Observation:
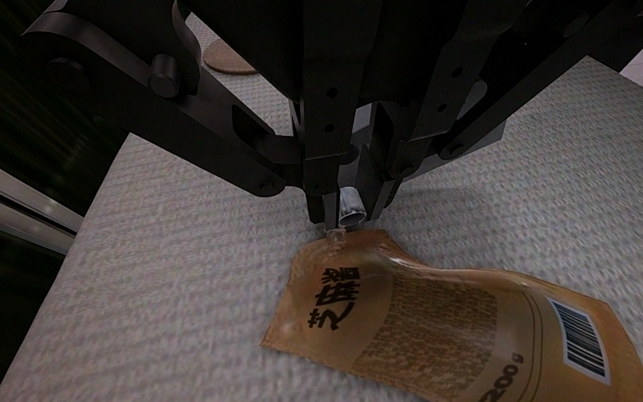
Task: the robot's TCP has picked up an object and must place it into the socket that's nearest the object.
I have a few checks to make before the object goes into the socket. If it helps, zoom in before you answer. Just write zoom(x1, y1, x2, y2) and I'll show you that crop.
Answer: zoom(280, 120, 400, 240)
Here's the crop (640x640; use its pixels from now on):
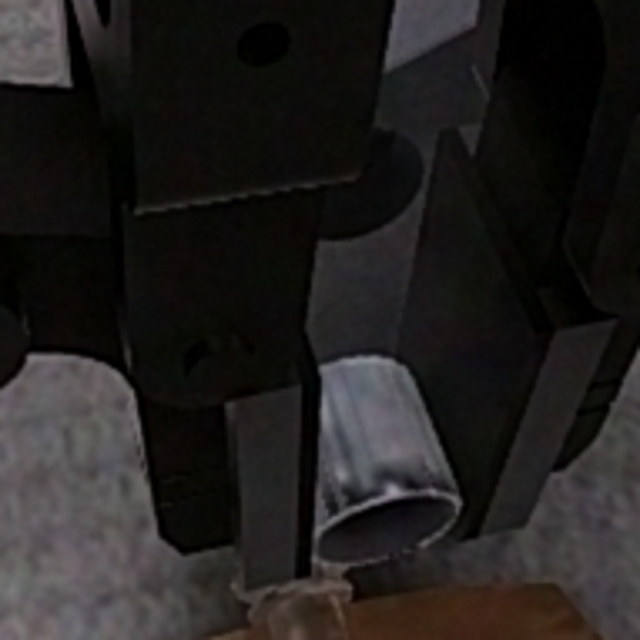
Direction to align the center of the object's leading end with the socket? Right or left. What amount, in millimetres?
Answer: 9 mm right
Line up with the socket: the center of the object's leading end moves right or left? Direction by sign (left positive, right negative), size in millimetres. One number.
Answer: -9
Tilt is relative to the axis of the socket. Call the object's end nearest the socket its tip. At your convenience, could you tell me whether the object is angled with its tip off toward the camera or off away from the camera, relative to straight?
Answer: Toward
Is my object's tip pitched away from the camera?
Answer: No.
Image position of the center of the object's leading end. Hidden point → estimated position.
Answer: (337, 394)
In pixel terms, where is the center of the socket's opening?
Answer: (352, 187)
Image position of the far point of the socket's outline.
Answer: (368, 234)
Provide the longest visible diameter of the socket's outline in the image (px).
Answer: 151
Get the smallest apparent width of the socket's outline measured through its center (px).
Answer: 103
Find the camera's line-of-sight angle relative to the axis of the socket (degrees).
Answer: 46
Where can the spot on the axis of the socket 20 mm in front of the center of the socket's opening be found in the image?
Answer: (404, 316)
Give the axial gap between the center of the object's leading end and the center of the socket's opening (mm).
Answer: 27
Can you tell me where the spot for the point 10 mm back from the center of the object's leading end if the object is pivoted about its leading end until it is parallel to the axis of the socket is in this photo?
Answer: (365, 474)
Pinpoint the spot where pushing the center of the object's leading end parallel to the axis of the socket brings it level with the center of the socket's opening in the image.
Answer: (275, 212)
